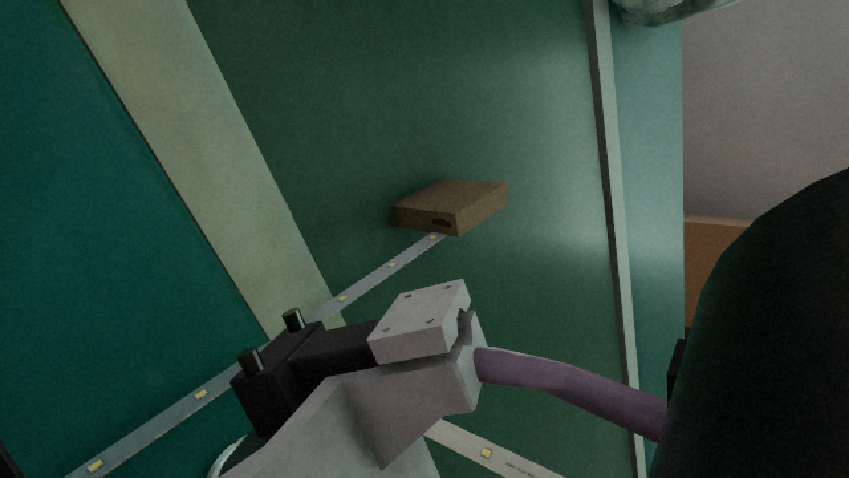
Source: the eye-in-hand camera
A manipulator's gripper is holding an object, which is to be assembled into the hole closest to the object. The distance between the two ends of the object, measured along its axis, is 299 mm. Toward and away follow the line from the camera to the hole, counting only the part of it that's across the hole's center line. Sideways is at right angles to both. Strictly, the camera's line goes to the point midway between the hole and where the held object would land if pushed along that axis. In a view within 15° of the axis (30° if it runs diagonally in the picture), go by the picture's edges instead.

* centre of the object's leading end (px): [439, 233]

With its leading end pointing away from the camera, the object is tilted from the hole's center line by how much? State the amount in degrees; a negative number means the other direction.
0

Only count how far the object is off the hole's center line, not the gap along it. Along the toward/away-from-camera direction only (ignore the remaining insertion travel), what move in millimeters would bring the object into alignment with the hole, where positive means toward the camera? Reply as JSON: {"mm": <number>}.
{"mm": 5.3}
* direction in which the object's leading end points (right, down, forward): [0.62, -0.38, 0.68]
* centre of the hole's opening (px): [441, 222]
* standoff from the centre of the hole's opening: 0.2 mm
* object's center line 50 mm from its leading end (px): [376, 272]

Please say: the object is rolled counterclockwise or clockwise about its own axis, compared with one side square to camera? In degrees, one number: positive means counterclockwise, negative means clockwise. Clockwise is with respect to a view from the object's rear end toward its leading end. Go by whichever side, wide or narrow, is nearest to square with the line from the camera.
-32

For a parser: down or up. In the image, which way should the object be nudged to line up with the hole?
up

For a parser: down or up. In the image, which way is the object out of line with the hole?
down
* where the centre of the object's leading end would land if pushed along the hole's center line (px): [439, 233]

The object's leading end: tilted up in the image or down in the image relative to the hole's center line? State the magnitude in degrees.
down, 1 degree
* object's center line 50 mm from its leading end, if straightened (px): [377, 273]
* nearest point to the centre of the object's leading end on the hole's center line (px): [440, 222]
